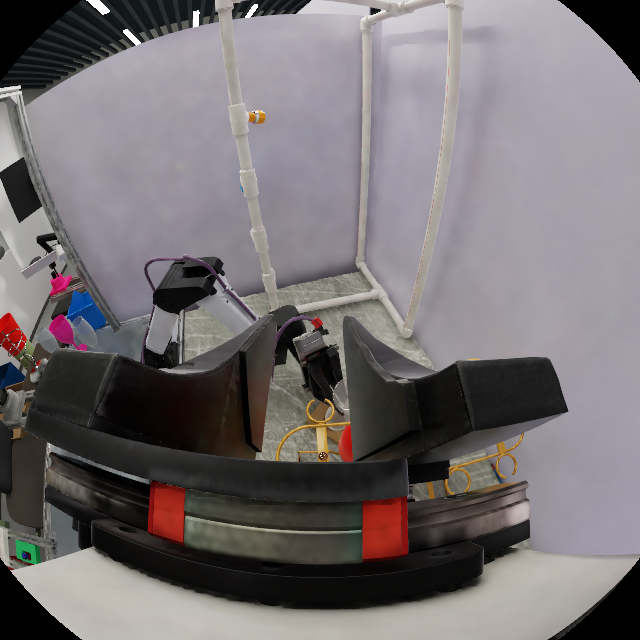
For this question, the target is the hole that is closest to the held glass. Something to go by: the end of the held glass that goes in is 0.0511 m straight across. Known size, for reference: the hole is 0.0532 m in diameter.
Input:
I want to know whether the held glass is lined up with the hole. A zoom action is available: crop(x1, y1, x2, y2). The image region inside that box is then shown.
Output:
crop(280, 350, 380, 450)
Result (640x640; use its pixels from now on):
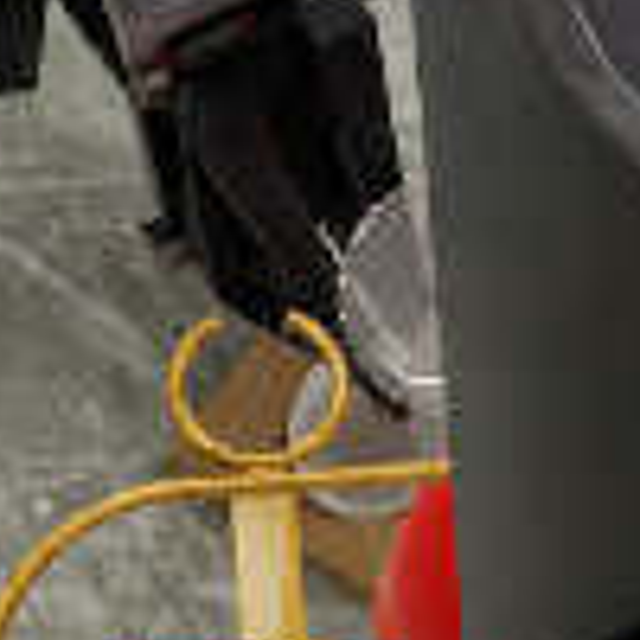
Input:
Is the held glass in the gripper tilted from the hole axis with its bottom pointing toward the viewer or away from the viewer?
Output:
Away
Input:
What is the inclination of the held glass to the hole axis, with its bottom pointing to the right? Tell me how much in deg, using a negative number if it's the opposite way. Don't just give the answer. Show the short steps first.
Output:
Bottom at [357, 453]
50 mm back along its center line: [377, 427]
If it were straight, that would be at [363, 401]
The difference has a component of 16.5 px to the right
At about 2.89 px/mm, that's 16.5 / 2.89 = 5.7 mm
Its tail end leans asin(5.7 / 50) = 7° that way, so its bottom points to the left
Answer: -7
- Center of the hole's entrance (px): [345, 453]
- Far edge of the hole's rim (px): [352, 390]
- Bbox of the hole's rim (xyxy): [275, 390, 415, 518]
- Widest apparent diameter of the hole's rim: 141 px
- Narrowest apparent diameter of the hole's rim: 128 px
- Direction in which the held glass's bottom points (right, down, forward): [-0.08, 0.52, 0.85]
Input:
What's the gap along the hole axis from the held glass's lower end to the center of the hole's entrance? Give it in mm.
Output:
Unclear from this far: about 0 to 55 mm. A closer look would help.
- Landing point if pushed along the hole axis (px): [356, 460]
